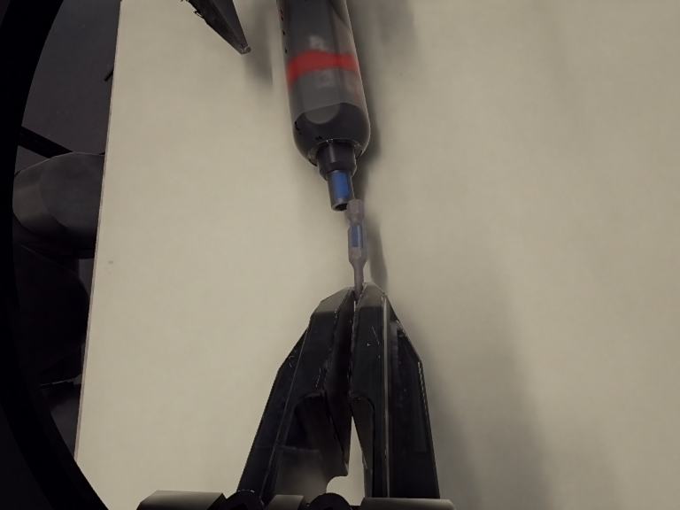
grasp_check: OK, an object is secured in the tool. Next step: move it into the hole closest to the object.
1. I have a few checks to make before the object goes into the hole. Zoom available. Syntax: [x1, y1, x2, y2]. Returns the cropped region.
[300, 150, 420, 270]
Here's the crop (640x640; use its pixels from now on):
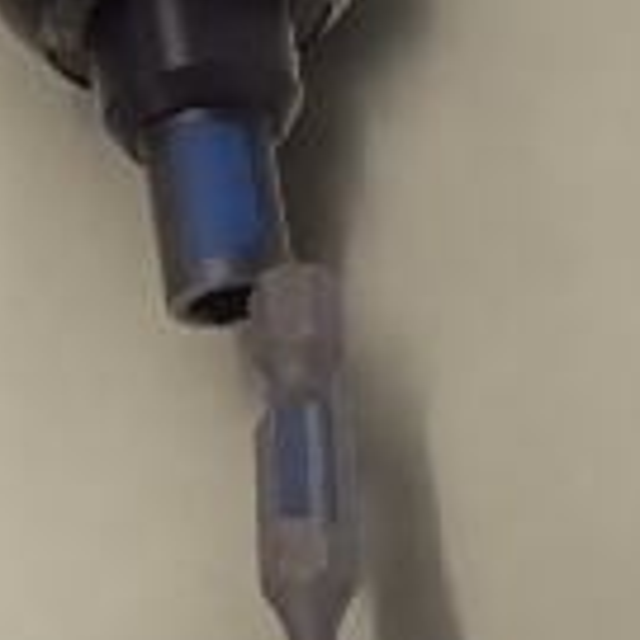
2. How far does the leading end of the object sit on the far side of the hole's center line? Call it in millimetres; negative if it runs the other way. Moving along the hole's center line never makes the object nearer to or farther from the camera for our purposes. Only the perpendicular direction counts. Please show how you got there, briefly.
Leading end at (294, 280), hole at (232, 304)
Gap along the axis ≈ 0.8 mm
Pushed straight in, it lands at (292, 270)
Its miss has a component of 23.4 px towards the camera
Scale that way ≈ 4.75 px/mm
Offset = 23.4 / 4.75 = 4.9 mm
Answer: -4.9
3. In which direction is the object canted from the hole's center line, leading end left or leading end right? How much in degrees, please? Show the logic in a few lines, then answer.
Leading end at (294, 280)
20 mm back along its center line: (306, 518)
If it were straight, that would be at (337, 534)
The difference has a component of 28.5 px left
At about 13.98 px/mm, that's 28.5 / 13.98 = 2.0 mm
Its rear end leans asin(2.0 / 20) = 6° that way, so its leading end points right
Answer: 6° right
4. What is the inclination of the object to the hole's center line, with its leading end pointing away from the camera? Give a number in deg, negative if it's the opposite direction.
12
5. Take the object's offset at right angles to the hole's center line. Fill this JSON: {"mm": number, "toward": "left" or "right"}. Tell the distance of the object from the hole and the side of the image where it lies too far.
{"mm": 5.0, "toward": "right"}
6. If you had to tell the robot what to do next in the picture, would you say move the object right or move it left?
I'd say move it left.
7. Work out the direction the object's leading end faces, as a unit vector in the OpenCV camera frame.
[-0.02, -0.91, 0.41]
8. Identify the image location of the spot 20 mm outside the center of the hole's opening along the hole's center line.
(271, 548)
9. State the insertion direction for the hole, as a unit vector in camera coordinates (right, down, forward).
[-0.15, -0.97, 0.22]
